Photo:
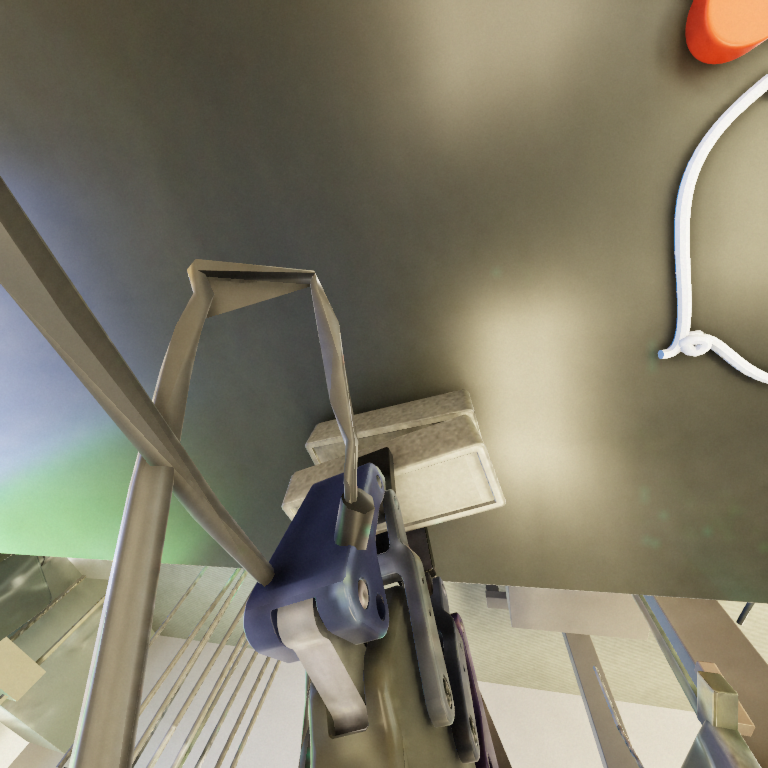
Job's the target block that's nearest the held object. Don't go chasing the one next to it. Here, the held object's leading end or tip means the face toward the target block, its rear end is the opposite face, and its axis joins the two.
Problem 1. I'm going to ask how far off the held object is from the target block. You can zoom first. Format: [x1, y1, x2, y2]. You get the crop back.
[220, 280, 600, 660]
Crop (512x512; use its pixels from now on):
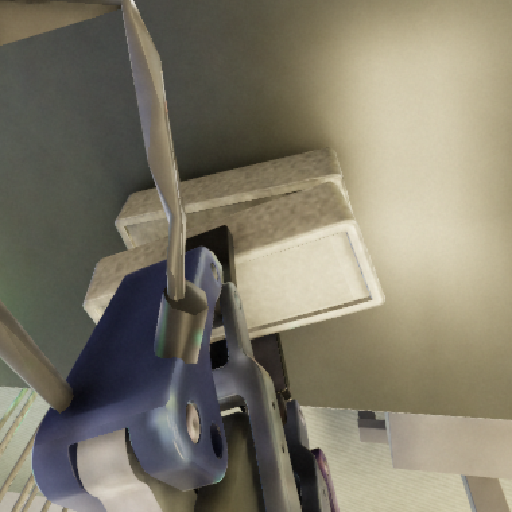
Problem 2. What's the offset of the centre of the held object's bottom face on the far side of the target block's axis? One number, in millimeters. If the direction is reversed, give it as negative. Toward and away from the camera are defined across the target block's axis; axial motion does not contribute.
2.8
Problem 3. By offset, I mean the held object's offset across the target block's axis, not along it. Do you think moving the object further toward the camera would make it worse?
No
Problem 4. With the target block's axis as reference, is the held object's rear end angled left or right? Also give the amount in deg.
right, 8°
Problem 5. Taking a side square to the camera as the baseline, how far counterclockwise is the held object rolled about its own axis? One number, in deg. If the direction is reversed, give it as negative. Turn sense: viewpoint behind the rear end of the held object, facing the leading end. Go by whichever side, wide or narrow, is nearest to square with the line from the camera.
26
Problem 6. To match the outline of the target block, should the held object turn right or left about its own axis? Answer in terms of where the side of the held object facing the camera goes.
right
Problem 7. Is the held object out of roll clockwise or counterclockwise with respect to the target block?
counterclockwise
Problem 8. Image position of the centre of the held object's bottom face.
[227, 256]
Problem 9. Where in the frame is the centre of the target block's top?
[230, 237]
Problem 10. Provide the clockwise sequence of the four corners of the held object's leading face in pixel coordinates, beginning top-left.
[99, 257], [333, 178], [361, 254], [142, 318]
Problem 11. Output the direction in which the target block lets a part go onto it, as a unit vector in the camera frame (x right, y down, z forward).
[0.20, -0.39, 0.90]
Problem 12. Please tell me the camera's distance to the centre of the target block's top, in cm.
20.8 cm
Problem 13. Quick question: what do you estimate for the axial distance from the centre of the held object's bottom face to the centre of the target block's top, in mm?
11.2 mm
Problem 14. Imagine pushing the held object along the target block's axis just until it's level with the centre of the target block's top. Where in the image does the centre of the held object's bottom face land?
[231, 242]
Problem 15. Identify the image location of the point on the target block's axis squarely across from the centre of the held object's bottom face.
[227, 251]
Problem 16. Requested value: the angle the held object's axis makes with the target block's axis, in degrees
9°
